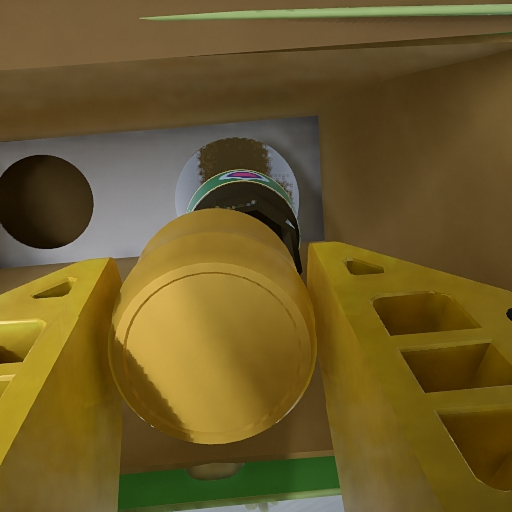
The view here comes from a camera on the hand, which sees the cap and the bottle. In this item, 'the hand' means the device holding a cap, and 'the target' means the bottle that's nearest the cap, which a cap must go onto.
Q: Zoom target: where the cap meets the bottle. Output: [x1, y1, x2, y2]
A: [90, 170, 370, 450]
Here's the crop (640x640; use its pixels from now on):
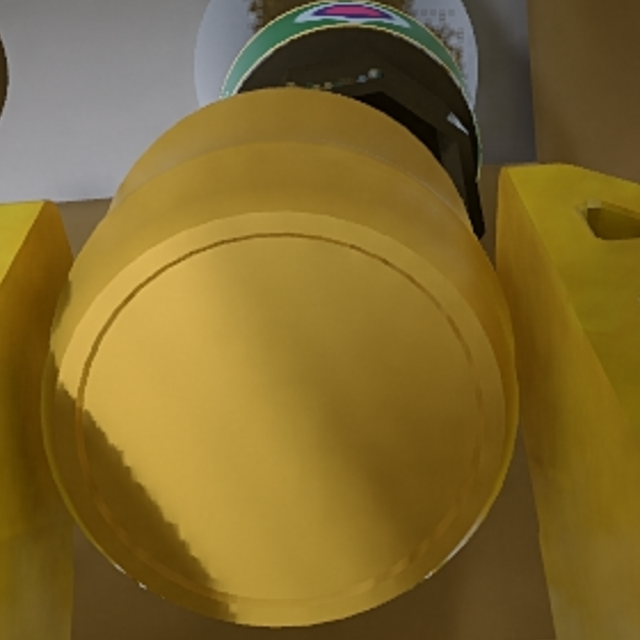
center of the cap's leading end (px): (289, 268)
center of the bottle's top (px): (357, 206)
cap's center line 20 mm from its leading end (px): (285, 349)
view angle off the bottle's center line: 12 degrees
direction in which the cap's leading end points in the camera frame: [-0.05, -0.25, 0.97]

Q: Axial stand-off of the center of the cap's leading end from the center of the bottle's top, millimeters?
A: Unclear when looking along the axis: about 15 to 29 mm. A side view would help.
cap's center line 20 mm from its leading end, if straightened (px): (283, 335)
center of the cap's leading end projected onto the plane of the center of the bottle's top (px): (293, 220)
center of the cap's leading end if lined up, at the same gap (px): (363, 252)

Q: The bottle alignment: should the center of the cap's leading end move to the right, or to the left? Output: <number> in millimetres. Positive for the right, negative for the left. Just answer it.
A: +7

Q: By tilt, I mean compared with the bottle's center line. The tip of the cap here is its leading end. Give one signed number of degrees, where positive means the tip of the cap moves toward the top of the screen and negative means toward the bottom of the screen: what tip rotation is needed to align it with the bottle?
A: -3

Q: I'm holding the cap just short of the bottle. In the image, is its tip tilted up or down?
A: Up

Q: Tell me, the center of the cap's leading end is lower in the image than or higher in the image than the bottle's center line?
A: lower

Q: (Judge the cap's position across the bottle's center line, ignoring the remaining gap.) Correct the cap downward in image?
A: No
